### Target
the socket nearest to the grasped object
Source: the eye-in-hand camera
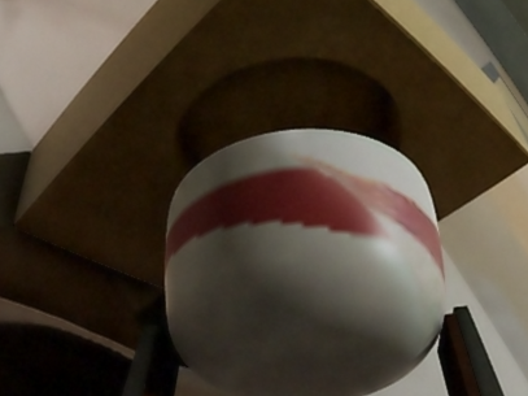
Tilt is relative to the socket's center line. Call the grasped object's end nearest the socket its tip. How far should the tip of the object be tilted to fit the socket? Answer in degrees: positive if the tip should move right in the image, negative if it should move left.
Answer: -3°
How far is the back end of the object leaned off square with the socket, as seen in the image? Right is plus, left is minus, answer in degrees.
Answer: -3°
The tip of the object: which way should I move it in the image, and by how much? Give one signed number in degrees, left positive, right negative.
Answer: 3°
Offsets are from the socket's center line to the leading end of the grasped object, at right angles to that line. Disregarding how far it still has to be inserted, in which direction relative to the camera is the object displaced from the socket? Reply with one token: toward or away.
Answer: toward
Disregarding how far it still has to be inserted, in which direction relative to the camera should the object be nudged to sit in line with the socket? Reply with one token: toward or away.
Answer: away
